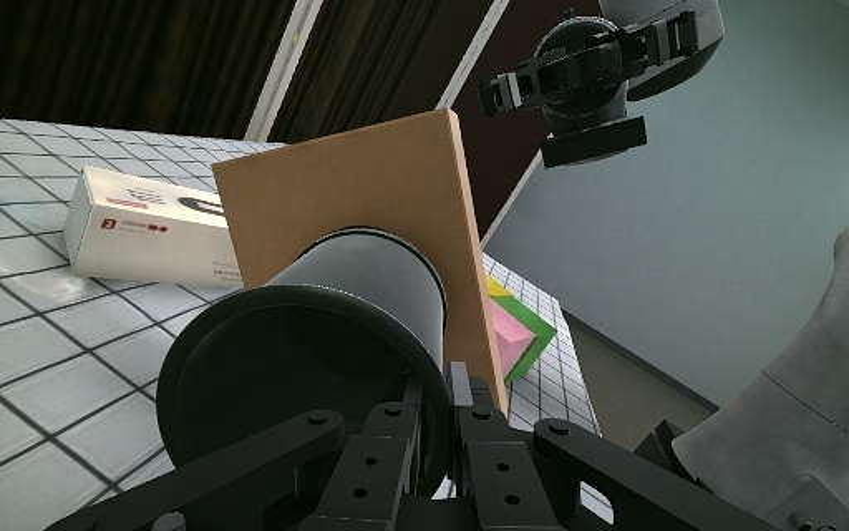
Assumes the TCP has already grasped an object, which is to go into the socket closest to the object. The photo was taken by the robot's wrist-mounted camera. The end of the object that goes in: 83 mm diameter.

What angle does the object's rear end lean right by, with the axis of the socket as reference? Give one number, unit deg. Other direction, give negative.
9

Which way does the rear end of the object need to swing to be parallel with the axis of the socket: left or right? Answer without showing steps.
left

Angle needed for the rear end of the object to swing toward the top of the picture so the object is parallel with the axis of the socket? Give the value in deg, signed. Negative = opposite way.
4

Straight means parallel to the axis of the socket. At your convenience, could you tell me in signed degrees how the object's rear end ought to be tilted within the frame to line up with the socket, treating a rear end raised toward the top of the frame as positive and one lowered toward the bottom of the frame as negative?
+4°

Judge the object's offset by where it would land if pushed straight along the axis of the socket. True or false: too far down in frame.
False
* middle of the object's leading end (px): [364, 308]
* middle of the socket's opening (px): [363, 304]
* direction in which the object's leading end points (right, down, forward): [0.05, -0.28, 0.96]
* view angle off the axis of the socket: 27°
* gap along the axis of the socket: 12.4 mm
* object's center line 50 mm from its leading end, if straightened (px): [322, 347]
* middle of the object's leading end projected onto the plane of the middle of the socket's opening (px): [372, 301]
